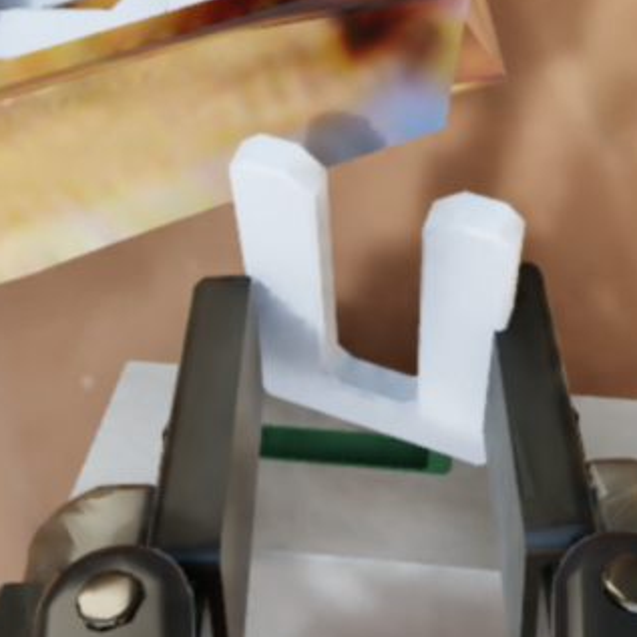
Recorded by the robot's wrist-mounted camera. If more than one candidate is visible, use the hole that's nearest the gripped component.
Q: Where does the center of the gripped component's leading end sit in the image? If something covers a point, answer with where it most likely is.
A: (377,414)
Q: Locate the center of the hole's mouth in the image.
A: (320,446)
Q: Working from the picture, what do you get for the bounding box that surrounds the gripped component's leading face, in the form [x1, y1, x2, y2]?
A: [262, 362, 496, 470]
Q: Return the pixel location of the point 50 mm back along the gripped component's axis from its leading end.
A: (373,182)
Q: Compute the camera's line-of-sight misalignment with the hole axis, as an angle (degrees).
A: 42.9°
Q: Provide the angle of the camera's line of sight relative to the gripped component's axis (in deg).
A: 25.2°
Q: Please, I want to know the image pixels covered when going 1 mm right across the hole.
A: 7.1
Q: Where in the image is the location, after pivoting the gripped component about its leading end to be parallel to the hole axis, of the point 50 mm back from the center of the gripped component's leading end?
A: (374,74)
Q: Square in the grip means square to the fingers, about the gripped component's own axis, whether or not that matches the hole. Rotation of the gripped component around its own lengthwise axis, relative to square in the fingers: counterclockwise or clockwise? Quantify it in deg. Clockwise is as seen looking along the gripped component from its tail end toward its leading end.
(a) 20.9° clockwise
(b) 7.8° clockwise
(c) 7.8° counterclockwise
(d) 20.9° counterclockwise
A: a
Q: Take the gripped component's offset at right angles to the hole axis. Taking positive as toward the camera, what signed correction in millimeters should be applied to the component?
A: -10.8 mm
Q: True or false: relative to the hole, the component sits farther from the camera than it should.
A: False
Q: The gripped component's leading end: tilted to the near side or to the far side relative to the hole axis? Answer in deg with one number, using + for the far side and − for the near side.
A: 18.9
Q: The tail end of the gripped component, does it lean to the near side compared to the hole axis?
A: yes
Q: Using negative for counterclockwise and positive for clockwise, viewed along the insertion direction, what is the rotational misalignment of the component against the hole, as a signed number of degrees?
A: +13.3°
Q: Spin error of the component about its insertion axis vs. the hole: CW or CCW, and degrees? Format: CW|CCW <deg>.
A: CW 13.3
